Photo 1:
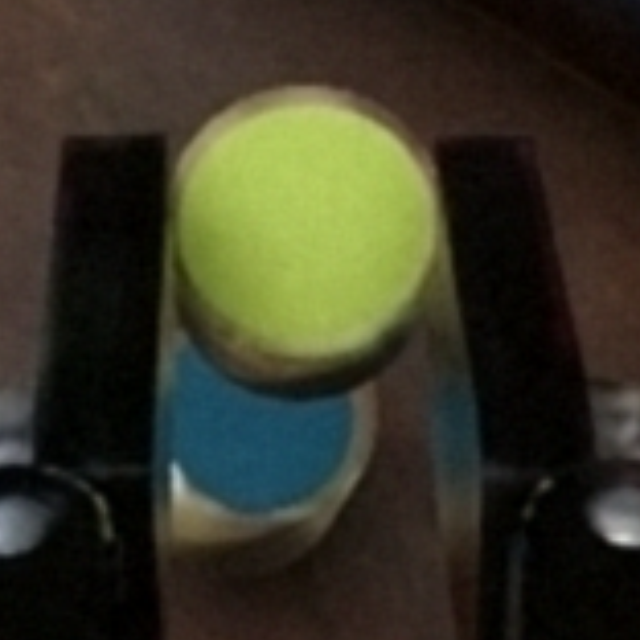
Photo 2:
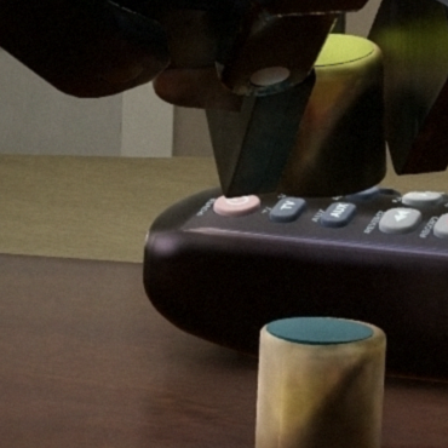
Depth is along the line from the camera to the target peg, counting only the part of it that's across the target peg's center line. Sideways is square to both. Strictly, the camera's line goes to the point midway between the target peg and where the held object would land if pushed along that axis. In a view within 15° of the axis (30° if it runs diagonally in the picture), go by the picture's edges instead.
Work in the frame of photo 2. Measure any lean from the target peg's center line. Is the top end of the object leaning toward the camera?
Yes

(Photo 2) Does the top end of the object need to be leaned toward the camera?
No

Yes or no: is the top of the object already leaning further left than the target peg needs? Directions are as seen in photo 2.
yes

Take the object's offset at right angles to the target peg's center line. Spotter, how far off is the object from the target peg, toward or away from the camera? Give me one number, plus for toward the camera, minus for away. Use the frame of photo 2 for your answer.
-2.2 mm

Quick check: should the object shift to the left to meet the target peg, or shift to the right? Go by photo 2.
It should shift to the right.

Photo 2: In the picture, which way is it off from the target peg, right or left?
left

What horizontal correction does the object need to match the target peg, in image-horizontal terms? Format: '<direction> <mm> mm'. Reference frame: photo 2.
right 1.2 mm
